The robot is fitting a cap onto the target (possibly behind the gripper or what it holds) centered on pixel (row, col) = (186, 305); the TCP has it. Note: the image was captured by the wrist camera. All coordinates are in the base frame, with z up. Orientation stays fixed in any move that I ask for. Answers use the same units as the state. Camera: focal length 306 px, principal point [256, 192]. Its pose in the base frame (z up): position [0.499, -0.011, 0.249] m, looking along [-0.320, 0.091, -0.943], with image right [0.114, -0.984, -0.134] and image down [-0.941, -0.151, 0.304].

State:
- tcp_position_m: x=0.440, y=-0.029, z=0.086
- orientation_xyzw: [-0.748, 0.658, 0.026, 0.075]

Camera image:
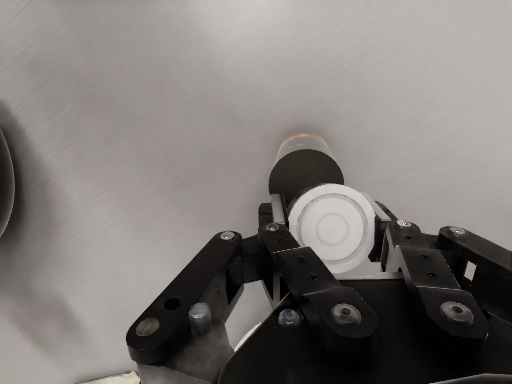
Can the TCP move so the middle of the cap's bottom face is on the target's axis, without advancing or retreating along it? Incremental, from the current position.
x=0.012, y=0.011, z=0.000

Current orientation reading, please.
[-0.748, 0.658, 0.026, 0.075]
